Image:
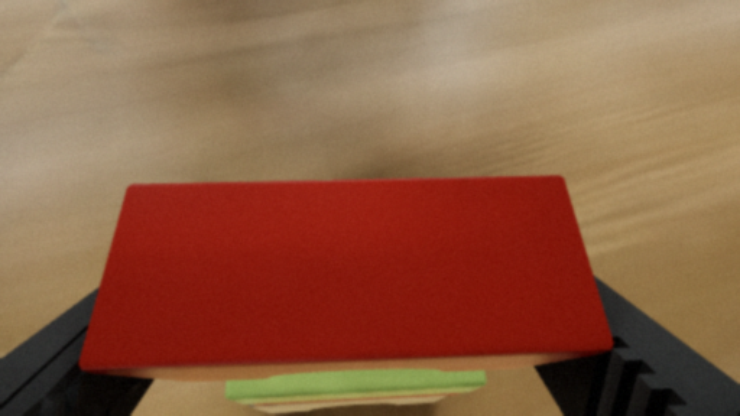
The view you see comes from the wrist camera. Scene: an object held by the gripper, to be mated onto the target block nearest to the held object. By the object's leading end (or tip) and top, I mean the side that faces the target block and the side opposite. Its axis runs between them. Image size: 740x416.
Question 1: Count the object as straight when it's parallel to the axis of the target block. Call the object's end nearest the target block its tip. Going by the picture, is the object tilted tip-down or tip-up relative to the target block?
tip-up

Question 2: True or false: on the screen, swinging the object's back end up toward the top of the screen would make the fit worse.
False

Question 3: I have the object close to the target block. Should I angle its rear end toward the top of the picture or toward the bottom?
Top

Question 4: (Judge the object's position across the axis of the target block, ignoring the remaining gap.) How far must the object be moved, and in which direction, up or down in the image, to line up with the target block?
2.2 mm up

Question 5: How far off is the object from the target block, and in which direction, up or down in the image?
2.2 mm down
